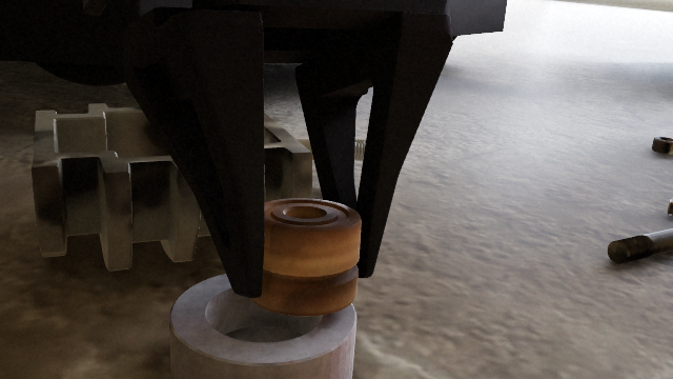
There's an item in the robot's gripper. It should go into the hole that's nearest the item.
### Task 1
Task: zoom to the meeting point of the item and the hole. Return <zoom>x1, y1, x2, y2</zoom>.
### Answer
<zoom>140, 79, 440, 379</zoom>
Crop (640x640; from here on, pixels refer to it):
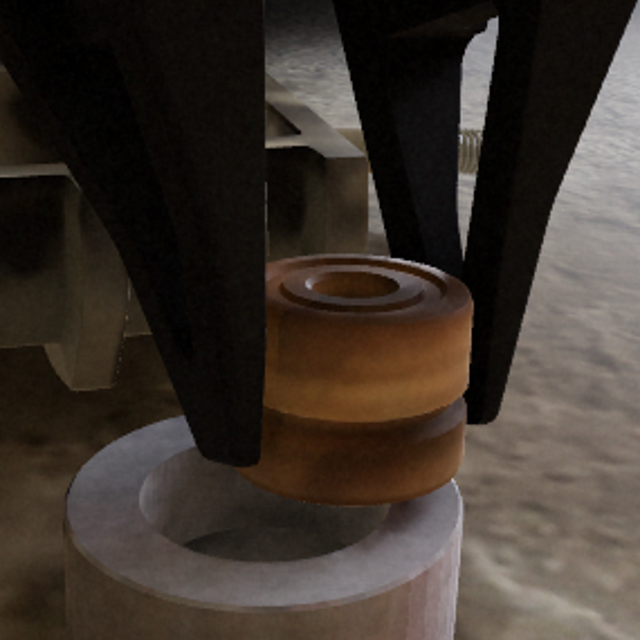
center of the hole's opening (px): (266, 493)
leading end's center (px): (345, 459)
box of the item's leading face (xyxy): [229, 415, 461, 511]
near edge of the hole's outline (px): (260, 562)
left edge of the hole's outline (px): (140, 490)
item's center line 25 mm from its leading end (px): (352, 292)
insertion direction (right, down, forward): [-0.06, 0.94, 0.33]
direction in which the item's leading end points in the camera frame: [-0.05, 0.97, 0.26]
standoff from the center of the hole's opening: 0.003 m
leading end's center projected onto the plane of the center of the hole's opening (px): (345, 476)
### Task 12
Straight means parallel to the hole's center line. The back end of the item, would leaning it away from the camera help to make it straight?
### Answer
No
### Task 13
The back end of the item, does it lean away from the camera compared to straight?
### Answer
Yes
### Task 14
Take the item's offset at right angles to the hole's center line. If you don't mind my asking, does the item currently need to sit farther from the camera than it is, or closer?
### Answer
closer
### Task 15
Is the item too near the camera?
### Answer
No
